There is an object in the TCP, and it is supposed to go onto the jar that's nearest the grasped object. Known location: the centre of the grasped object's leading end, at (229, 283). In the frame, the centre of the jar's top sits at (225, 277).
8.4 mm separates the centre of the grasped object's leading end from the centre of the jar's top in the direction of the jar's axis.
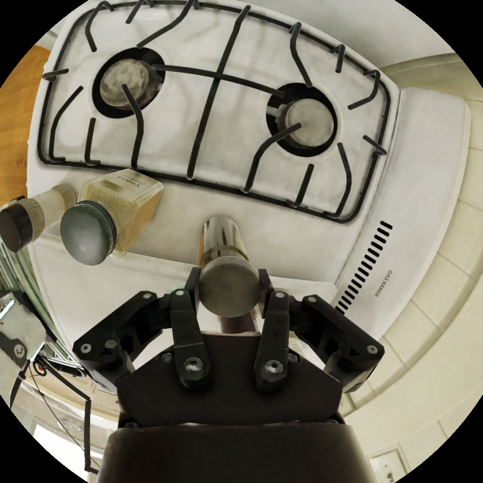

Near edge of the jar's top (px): (222, 255)
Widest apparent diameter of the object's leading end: 60 px
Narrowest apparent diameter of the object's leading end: 52 px
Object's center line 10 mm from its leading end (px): (229, 290)
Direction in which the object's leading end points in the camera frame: [-0.05, -0.30, 0.95]
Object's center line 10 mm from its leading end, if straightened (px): (230, 292)
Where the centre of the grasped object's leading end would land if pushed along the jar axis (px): (228, 277)
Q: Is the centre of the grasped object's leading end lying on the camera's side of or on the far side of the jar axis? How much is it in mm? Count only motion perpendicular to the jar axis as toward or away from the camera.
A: Far side, 1 mm
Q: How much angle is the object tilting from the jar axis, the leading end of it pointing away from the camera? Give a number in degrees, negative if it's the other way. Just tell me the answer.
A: 9
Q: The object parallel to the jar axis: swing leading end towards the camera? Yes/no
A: Yes
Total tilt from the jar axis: 10°
